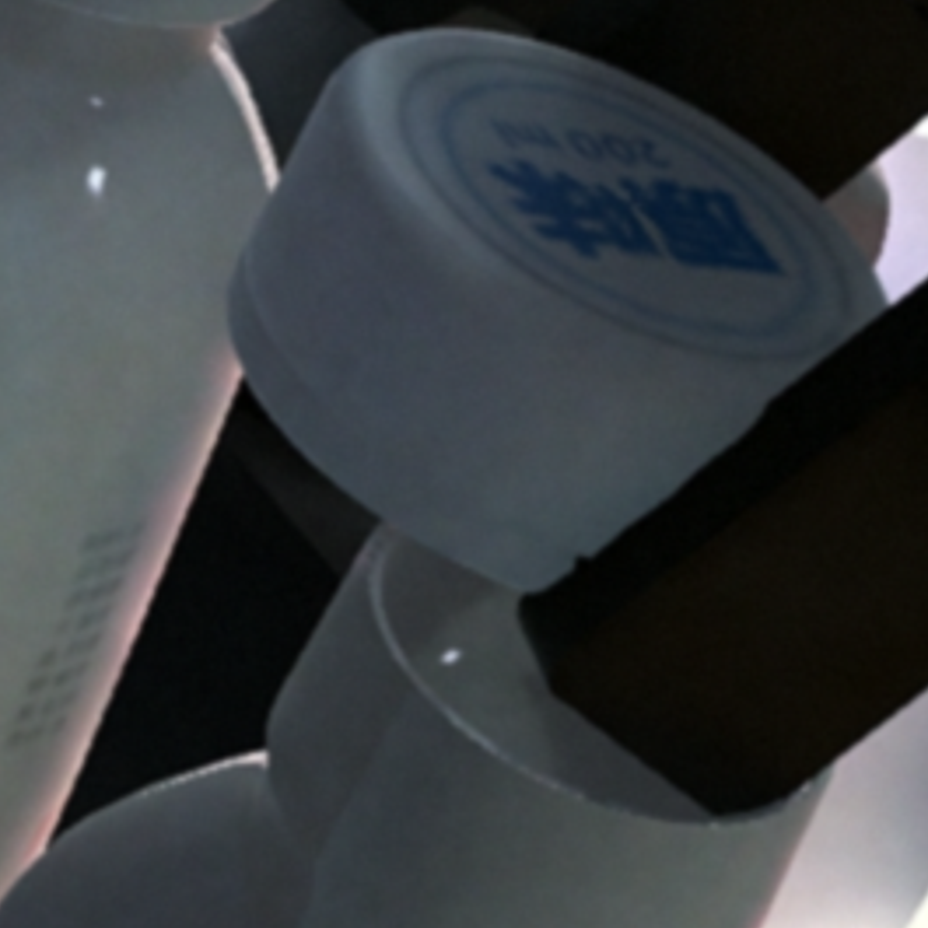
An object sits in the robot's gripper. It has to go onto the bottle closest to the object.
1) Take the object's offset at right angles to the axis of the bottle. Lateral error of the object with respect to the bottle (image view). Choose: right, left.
Left
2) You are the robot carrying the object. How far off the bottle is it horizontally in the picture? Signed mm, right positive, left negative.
-11.9 mm
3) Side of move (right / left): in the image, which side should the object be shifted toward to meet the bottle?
Right
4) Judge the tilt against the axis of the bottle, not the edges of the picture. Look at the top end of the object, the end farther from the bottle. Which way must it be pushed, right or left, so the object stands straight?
Left
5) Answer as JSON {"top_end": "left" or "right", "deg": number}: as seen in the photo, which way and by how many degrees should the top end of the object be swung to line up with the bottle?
{"top_end": "left", "deg": 2}
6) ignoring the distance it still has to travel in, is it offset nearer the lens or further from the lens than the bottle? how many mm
further from the lens, 7.3 mm
